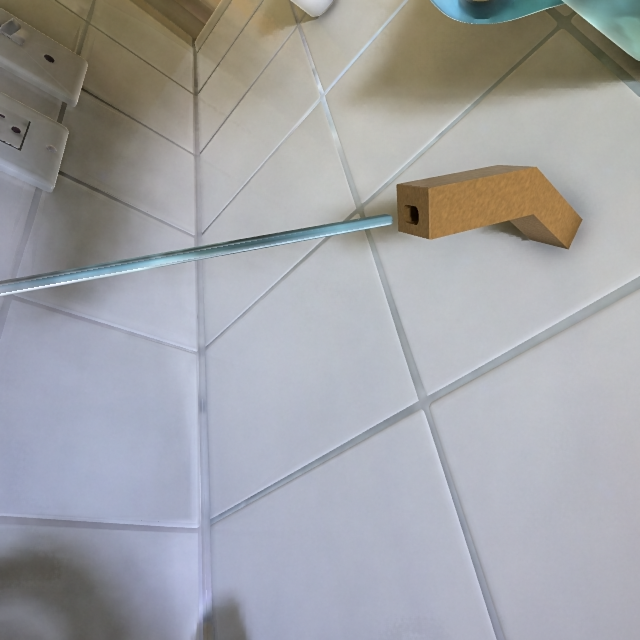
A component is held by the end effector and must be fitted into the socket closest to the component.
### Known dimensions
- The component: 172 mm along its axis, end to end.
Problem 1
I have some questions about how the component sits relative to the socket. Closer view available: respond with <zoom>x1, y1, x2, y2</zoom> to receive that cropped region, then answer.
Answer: <zoom>290, 140, 440, 290</zoom>
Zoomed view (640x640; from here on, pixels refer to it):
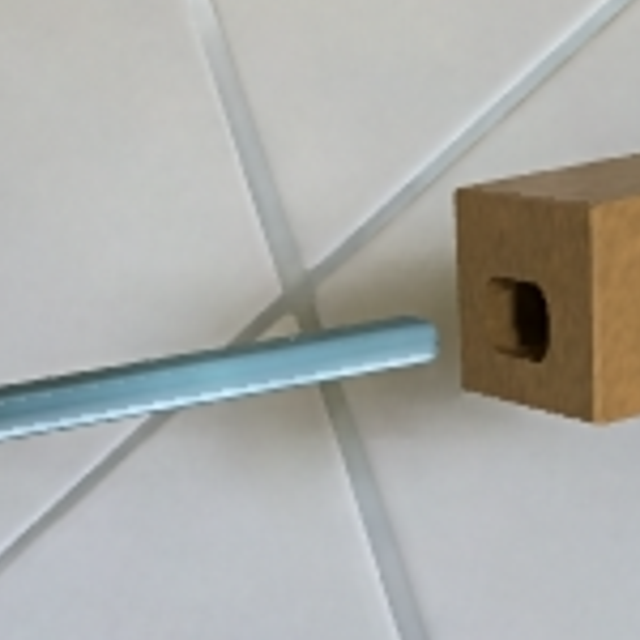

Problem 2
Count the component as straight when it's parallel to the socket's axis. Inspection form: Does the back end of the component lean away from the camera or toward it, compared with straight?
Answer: The back end leans 3.0° away from the camera.

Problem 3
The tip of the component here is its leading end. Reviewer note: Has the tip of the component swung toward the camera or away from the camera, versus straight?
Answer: The tip has swung 3.0° toward the camera.

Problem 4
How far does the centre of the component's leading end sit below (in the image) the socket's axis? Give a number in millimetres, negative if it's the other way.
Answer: 0

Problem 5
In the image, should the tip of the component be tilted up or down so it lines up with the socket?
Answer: up

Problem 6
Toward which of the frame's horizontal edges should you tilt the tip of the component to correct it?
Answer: Toward the top edge

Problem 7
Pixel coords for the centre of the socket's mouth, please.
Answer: (516, 319)

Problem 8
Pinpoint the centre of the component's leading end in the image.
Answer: (419, 338)

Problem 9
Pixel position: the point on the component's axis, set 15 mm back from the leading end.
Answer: (204, 376)

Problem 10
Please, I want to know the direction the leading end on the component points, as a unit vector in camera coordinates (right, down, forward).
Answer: [0.92, -0.22, 0.33]

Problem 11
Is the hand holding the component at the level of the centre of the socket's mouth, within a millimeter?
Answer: no

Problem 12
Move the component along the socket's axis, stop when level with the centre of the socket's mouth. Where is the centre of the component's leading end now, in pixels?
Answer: (516, 317)
